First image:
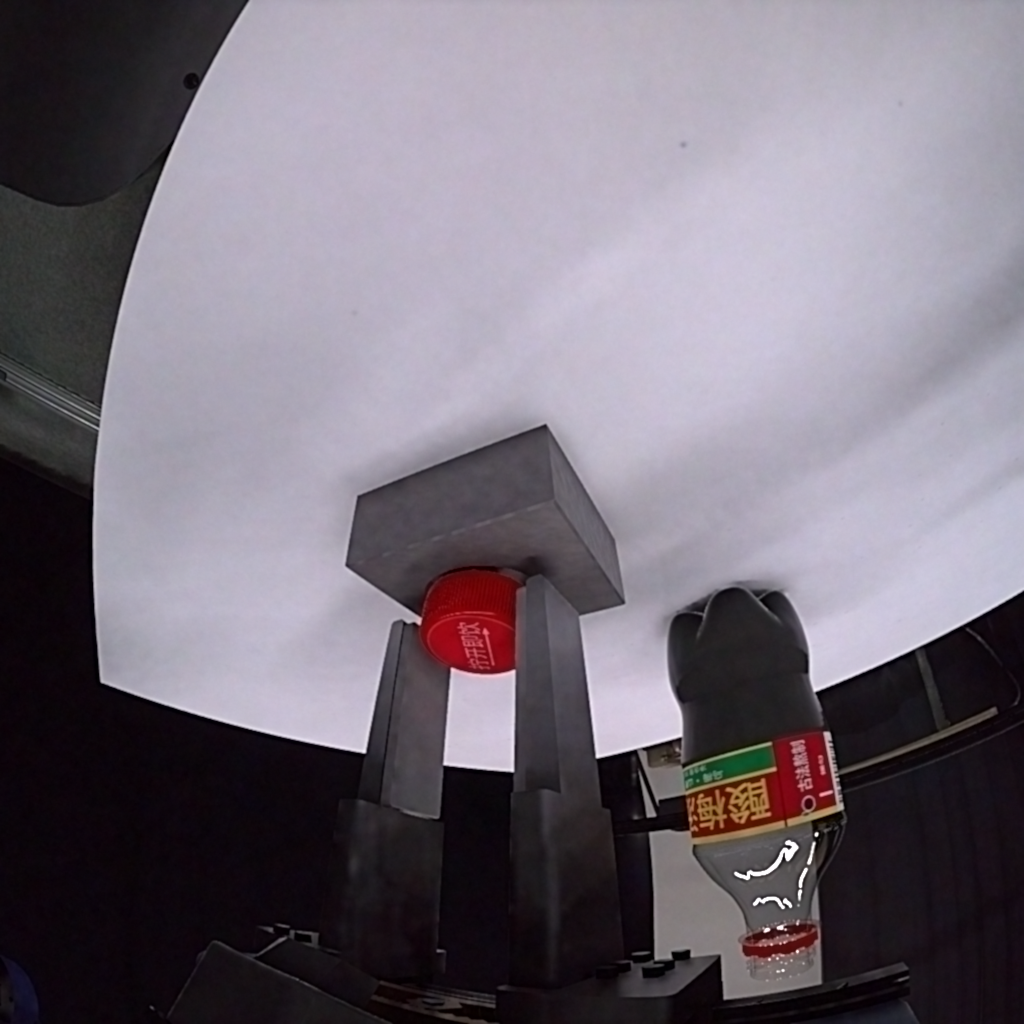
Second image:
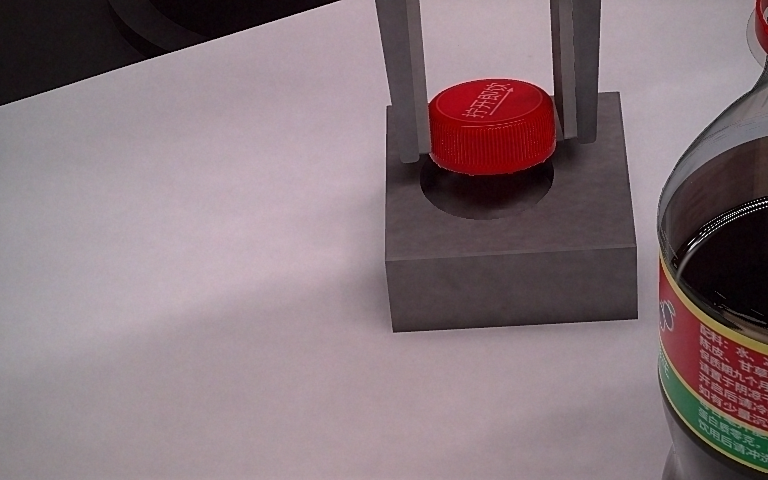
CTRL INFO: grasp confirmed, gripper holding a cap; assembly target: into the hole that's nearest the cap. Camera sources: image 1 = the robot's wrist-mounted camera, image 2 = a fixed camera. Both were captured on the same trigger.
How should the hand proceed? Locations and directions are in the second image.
Tilt the cap's back end 15° to the near side, pivoting on its leading end. Shift the cap 0.17 cm left and 0.28 cm to the near side. Then guide it straight in.
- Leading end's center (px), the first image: (482, 607)
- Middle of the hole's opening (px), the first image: (482, 595)
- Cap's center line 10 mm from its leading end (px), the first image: (478, 638)
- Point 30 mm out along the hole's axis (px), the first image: (483, 701)
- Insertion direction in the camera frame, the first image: [-0.03, -0.80, 0.60]
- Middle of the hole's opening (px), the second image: (486, 175)
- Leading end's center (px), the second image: (492, 149)
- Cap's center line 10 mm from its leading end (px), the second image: (489, 110)
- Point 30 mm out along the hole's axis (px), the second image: (479, 74)
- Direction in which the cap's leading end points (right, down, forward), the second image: [0.08, 0.89, 0.45]
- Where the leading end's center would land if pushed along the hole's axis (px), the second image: (493, 167)
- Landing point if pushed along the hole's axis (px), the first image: (482, 589)
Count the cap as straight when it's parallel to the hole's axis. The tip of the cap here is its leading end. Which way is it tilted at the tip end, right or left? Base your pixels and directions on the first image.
right
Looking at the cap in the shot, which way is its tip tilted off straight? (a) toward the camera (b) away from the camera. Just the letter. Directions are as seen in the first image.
b
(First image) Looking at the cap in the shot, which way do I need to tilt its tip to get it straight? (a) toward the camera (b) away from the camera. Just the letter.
a
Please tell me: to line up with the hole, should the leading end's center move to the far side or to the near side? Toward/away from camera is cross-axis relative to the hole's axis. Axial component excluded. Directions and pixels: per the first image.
Far side
